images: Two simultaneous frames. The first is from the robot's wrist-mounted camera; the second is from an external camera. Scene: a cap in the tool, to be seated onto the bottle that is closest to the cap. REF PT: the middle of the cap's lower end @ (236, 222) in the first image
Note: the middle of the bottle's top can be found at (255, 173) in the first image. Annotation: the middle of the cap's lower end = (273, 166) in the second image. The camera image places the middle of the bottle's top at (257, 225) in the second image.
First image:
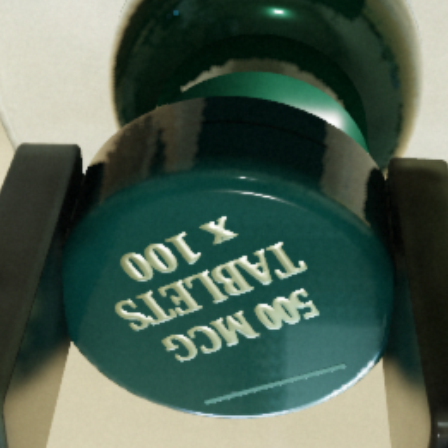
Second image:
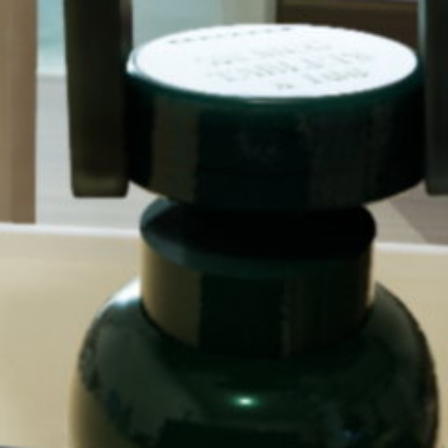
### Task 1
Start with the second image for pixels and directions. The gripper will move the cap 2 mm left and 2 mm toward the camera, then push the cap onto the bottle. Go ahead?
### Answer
Not yet. Tilt the cap's back end 7 degrees toward the camera, pivoting on its leading end. Then make that move, and slide it straight on.
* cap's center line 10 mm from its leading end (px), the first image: (229, 283)
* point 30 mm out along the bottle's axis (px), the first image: (237, 340)
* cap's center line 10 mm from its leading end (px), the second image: (274, 91)
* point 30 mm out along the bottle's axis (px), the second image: (261, 7)
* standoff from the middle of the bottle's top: 7 mm
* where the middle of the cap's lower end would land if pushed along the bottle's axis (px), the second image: (272, 217)
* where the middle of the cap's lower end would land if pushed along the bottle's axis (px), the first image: (241, 188)
